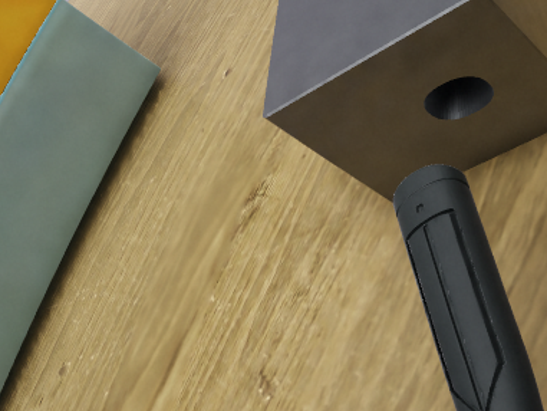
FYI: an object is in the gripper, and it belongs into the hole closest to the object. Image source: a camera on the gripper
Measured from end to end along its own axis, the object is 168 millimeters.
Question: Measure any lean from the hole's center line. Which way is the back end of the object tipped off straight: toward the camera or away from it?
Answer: The back end is tipped toward the camera.
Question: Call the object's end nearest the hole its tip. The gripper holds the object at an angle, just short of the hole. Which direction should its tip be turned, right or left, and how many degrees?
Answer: Right, 11.3 degrees
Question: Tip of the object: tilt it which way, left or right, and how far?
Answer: 11.3° to the right
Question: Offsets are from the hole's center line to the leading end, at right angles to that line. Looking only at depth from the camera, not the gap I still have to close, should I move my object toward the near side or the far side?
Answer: Toward the far side.
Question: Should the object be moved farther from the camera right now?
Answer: Yes
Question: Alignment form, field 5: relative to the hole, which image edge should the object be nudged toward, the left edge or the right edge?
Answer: Right edge
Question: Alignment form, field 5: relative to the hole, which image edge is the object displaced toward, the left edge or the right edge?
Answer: Left edge
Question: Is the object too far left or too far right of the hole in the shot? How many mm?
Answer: Left, 9.4 mm
